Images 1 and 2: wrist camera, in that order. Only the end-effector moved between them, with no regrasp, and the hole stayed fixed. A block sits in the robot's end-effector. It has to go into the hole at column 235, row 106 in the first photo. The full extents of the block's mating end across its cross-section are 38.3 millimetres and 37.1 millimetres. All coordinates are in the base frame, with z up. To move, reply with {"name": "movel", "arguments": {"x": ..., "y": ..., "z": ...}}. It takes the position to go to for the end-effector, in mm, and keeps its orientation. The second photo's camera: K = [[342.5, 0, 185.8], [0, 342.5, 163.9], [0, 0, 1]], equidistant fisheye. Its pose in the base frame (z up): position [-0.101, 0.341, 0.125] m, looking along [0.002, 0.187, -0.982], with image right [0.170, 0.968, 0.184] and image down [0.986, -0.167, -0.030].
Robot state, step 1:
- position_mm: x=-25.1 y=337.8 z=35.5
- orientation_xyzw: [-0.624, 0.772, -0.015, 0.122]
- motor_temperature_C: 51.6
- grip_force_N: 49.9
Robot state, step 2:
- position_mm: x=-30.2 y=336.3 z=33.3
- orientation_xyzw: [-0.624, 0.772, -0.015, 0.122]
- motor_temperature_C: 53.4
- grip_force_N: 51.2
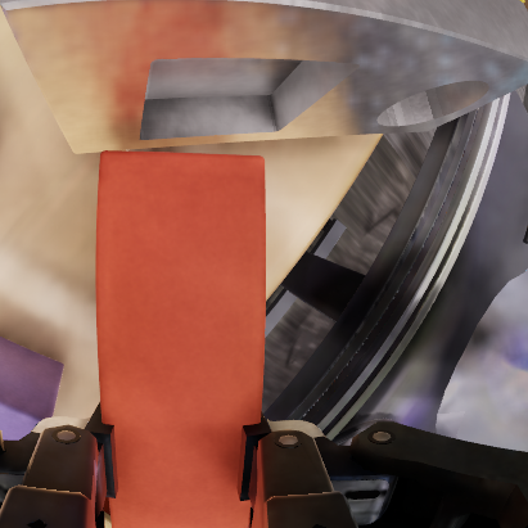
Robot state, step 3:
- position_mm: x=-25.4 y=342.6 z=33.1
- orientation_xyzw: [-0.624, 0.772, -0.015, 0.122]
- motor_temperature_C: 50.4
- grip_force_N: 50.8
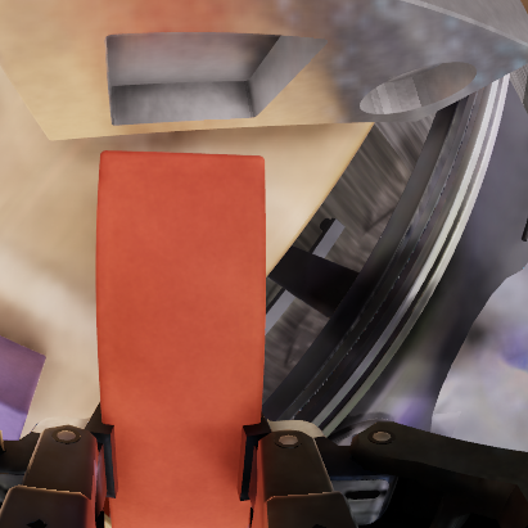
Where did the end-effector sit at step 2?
x=-30.2 y=336.3 z=33.3

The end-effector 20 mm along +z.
{"name": "movel", "arguments": {"x": -25.4, "y": 342.6, "z": 53.1}}

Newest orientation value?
[-0.624, 0.772, -0.015, 0.122]
